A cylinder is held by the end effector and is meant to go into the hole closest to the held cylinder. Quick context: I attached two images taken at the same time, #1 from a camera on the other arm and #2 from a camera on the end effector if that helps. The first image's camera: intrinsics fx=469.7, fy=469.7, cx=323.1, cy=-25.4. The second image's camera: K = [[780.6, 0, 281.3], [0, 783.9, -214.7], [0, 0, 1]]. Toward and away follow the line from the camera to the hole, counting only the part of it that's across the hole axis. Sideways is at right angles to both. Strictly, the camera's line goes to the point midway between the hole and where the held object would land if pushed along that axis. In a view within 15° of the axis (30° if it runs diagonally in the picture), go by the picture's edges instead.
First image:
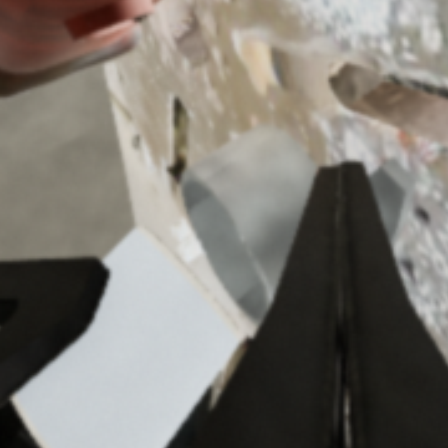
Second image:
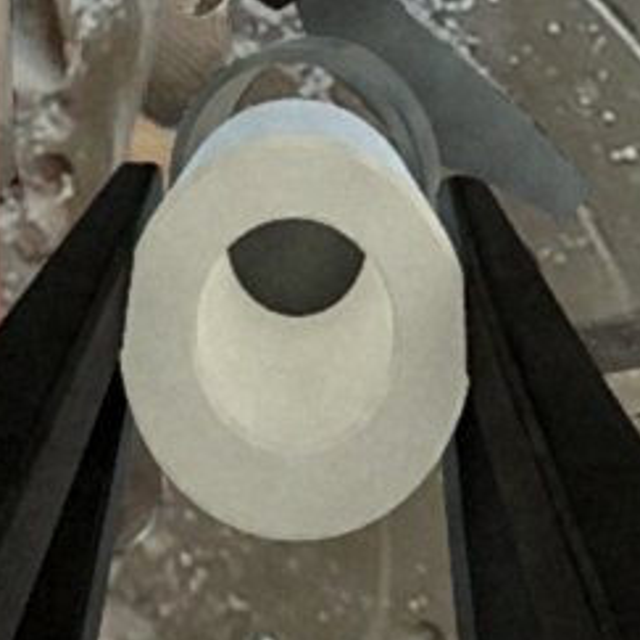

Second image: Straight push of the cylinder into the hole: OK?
Not yet. Swing the cylinder's rear end 15 degrees to the left, pivoting on its leading end. Move the cylinder 3.1 mm to the left and 3.6 mm toward the top of the picture. Then push it straight in.
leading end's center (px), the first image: (189, 278)
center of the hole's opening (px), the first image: (221, 247)
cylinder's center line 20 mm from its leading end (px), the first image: (115, 366)
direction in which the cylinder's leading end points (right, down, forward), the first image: [0.60, -0.53, 0.59]
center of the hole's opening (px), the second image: (290, 187)
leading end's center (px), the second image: (296, 233)
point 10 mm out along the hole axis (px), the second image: (270, 206)
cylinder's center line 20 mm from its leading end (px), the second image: (295, 285)
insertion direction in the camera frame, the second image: [0.28, 0.23, 0.93]
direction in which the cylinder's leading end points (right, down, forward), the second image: [0.02, 0.26, 0.96]
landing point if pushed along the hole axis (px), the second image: (311, 216)
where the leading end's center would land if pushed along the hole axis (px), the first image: (220, 254)

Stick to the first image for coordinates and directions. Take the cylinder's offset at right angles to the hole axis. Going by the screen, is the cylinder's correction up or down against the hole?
The correction is up on the screen.

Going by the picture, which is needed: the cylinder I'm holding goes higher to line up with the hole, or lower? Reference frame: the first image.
higher
